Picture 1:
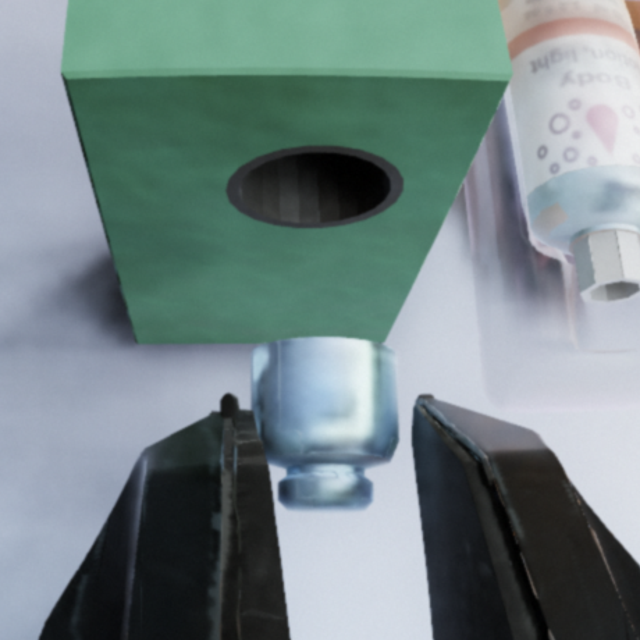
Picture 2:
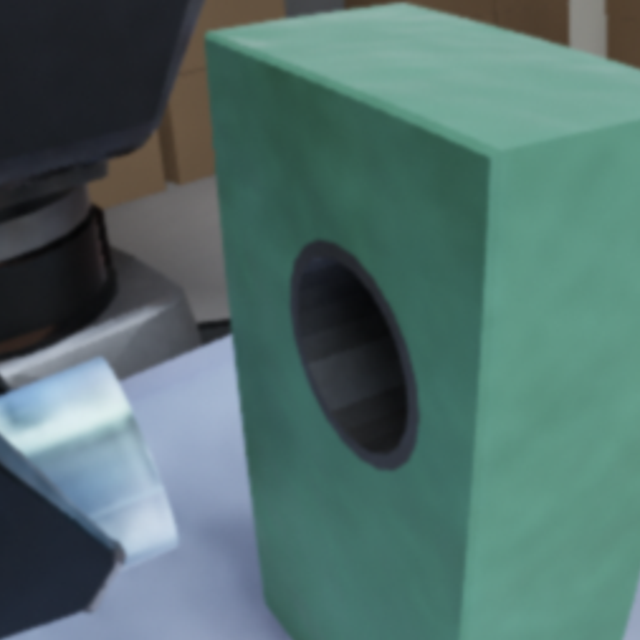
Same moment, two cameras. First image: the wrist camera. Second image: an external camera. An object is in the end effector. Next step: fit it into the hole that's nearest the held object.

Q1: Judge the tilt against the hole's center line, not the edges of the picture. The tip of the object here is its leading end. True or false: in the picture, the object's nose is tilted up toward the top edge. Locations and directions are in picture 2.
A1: True
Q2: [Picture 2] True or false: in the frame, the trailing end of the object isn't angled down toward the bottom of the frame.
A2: False
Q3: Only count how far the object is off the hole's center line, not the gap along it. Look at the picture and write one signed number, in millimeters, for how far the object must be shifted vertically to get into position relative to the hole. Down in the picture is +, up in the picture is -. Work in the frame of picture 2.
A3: -2 mm
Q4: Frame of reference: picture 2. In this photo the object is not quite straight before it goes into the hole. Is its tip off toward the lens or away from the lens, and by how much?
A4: Toward the lens, 3°
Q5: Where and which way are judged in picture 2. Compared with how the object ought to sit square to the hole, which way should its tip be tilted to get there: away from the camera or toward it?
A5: Away from the camera
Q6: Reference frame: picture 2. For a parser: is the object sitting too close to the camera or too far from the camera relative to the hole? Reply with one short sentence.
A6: It is too far from the camera.
